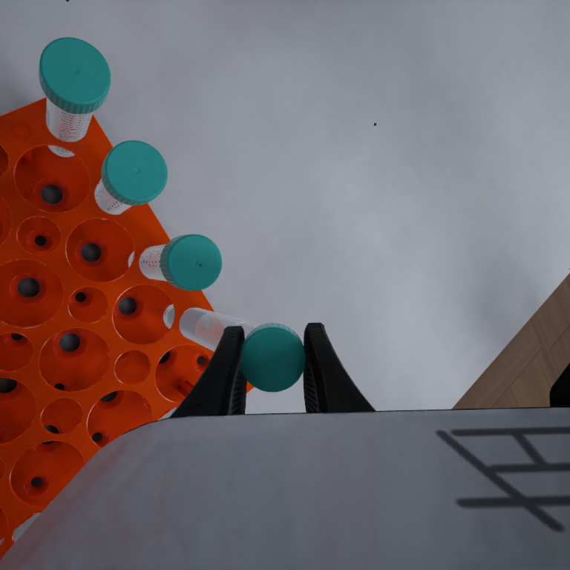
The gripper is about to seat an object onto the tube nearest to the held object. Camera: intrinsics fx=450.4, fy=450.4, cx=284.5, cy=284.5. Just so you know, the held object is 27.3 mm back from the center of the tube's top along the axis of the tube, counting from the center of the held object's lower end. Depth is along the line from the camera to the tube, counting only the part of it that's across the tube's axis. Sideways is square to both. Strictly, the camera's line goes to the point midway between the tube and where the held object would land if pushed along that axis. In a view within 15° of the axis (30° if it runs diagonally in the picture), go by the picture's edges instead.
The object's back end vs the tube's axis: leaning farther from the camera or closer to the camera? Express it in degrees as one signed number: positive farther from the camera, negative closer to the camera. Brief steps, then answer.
Leading end at (272, 354)
10 mm back along its center line: (272, 359)
If it were straight, that would be at (286, 359)
The difference has a component of 11.4 px closer to the camera
At about 2.72 px/mm, that's 11.4 / 2.72 = 4.2 mm
Its back end leans asin(4.2 / 10) = 25° that way, so its leading end points farther from the camera
Final answer: -25
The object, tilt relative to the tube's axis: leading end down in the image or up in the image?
Up
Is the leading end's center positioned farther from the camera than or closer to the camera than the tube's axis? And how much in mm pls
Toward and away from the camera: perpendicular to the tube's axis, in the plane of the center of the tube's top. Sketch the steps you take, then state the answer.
Leading end at (272, 354), tube at (242, 341)
Gap along the axis ≈ 27.3 mm
Pushed straight on, it lands at (241, 341)
Its miss has a component of 0.3 px closer to the camera
Scale that way ≈ 2.31 px/mm
Offset = 0.3 / 2.31 = 0.1 mm
Final answer: Closer, 0.1 mm
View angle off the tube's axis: 25°
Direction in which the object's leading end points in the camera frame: [-0.02, -0.03, 1.00]
